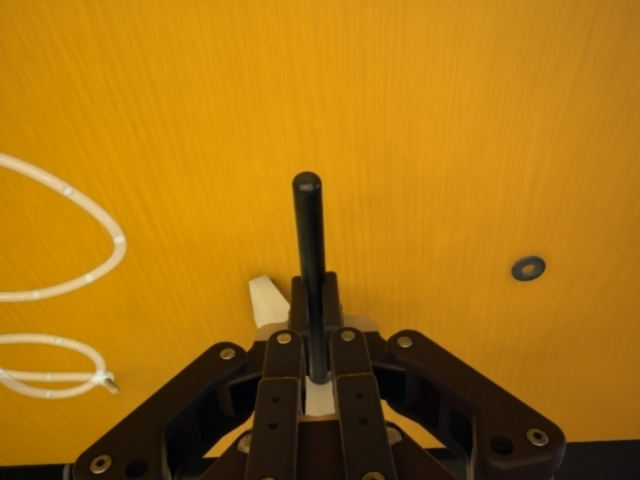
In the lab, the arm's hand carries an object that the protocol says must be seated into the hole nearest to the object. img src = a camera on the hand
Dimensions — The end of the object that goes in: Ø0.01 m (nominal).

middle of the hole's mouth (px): [320, 373]
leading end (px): [320, 373]
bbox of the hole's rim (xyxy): [307, 362, 333, 384]
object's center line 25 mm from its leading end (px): [318, 345]
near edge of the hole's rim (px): [320, 384]
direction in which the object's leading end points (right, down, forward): [0.04, 0.71, 0.70]
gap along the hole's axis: 2 mm
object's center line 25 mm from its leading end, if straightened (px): [319, 342]
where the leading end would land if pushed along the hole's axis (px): [320, 376]
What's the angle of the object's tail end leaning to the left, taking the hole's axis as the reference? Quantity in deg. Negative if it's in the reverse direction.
1
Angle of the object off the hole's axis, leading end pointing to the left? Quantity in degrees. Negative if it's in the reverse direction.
-1
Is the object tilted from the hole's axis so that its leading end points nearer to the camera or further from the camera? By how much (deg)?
4 degrees further
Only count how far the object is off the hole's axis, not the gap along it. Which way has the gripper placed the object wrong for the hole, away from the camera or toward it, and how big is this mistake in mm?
Toward the camera, 2 mm.
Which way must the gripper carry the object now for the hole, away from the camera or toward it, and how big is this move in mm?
Away from the camera, 2 mm.
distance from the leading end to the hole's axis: 2 mm
